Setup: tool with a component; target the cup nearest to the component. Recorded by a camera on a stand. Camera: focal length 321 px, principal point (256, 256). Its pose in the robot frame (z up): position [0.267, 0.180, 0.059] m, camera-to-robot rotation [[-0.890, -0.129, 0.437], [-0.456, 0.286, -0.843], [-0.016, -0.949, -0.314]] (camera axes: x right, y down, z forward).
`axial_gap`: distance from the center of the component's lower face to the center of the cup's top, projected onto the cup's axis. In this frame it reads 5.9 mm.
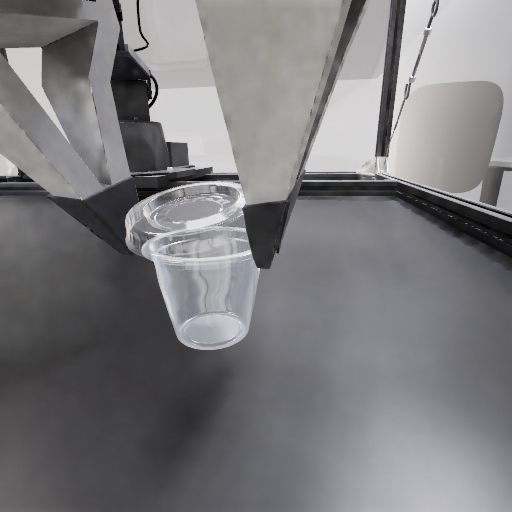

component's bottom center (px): (196, 223)
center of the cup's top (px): (207, 240)
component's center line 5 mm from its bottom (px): (193, 209)
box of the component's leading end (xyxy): [125, 197, 265, 260]
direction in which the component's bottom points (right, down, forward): [0.11, 0.85, 0.52]
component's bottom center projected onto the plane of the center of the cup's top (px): (198, 239)

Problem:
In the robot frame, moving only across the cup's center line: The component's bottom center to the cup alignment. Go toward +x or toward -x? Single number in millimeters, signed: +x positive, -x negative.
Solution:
-3.3

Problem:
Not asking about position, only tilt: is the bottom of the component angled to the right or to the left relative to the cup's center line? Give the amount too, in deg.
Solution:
right, 7.3 deg

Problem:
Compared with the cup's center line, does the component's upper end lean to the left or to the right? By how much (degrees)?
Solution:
left, 7.3 deg

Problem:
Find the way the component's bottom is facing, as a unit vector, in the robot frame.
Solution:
[0.02, -0.24, -0.97]

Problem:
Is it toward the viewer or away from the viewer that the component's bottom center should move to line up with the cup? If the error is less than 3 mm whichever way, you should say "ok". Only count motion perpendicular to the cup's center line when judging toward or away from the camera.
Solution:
ok

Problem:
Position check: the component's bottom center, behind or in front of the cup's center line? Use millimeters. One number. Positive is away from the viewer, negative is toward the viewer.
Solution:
1.4

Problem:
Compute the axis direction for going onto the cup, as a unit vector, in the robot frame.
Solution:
[0.00, 0.00, -1.00]

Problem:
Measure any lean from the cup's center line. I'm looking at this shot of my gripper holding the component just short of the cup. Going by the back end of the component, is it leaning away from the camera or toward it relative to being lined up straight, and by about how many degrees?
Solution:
Toward the camera, 12.1°

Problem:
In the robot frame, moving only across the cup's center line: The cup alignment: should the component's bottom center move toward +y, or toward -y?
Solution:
-y
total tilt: 14.1 deg
